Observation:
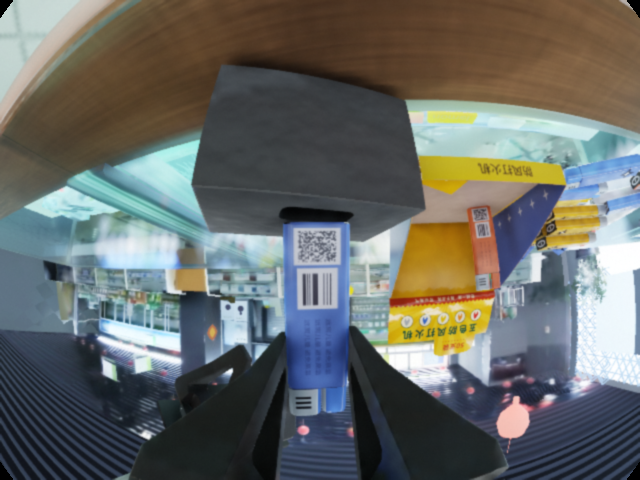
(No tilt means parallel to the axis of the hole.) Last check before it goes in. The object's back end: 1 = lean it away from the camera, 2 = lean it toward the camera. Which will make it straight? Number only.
2

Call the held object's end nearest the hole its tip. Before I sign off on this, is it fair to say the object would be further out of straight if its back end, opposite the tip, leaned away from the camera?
Yes

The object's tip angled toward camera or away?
toward
